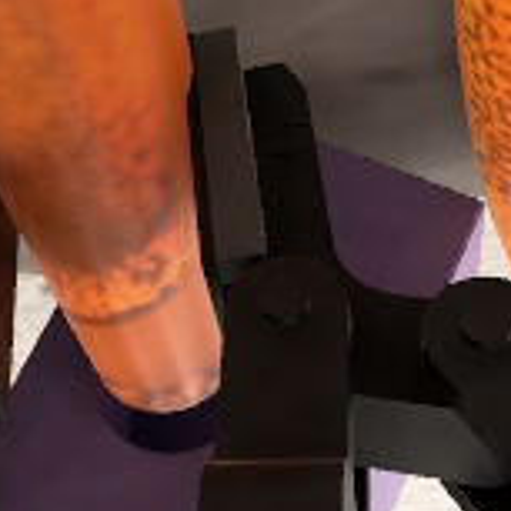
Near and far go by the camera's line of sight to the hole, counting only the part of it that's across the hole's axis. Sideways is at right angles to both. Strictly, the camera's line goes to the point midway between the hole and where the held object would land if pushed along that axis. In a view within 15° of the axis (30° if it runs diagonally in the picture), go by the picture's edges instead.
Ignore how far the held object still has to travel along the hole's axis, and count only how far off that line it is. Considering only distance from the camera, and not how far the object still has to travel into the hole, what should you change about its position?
Move it closer to the camera
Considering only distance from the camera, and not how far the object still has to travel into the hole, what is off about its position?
It is too far from the camera
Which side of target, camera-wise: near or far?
Far.
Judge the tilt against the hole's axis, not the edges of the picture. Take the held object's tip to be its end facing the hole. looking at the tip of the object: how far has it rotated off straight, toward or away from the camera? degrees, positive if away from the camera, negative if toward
-9°
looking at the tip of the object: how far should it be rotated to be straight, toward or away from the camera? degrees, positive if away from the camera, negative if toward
+9°
